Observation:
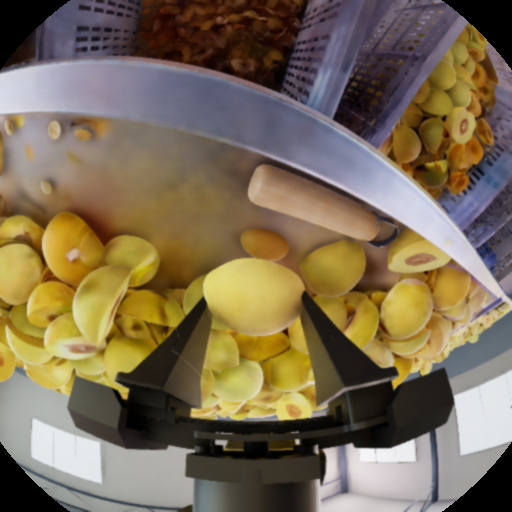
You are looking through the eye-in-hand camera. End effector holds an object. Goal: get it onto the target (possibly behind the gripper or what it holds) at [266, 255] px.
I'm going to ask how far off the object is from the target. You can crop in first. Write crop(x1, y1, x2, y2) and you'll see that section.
crop(170, 240, 320, 390)
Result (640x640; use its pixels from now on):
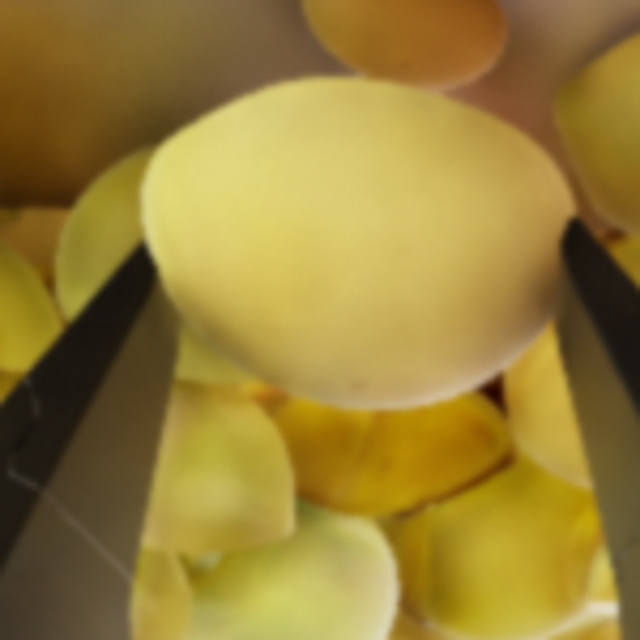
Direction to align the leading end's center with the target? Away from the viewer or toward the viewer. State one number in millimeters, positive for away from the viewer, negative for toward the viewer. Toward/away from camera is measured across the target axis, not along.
-0.1
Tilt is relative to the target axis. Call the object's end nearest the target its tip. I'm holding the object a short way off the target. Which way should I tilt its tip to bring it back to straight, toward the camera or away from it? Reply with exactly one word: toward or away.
toward
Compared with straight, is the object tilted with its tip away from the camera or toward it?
It's tilted with its tip away from the camera.
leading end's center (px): [364, 223]
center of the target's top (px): [409, 67]
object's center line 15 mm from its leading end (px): [367, 303]
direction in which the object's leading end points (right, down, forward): [-0.03, -0.69, 0.73]
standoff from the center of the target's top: 30.6 mm
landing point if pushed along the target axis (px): [356, 71]
